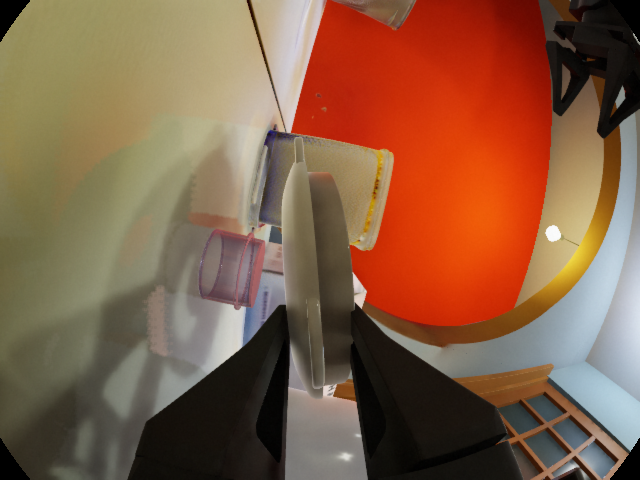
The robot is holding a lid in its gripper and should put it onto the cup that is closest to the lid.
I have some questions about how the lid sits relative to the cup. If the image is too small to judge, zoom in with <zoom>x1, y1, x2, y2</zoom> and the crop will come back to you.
<zoom>140, 100, 430, 390</zoom>
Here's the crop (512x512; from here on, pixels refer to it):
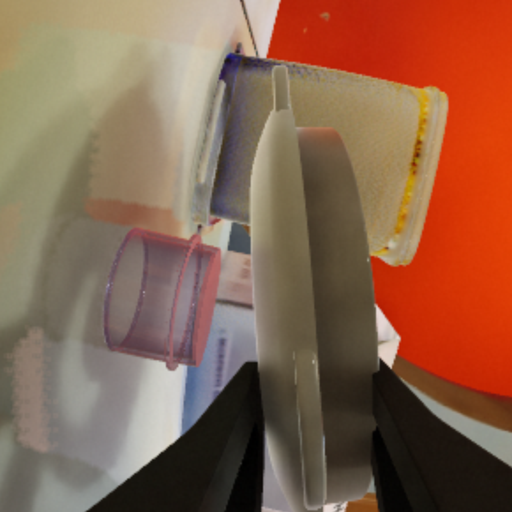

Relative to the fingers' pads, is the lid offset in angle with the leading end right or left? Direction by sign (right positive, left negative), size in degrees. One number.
-85

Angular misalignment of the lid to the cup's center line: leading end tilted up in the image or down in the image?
Down

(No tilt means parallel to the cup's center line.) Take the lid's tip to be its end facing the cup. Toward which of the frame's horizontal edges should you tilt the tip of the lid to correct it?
Toward the top edge

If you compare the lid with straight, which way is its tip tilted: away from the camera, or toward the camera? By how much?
Away from the camera, 3 degrees

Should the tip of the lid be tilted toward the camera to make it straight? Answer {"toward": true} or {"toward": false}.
{"toward": true}

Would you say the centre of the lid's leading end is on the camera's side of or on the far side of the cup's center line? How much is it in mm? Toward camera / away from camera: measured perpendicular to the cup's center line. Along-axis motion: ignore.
Hard to tell from this view: probably between 1 mm to the camera's side and 24 mm to the far side. A closer look or another angle would help.
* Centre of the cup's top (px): [209, 307]
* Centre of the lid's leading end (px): [262, 319]
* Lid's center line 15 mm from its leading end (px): [306, 316]
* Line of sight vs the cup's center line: 84°
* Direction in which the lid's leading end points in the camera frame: [-0.99, 0.06, -0.09]
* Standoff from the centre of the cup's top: 18 mm
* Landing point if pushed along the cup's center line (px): [209, 309]
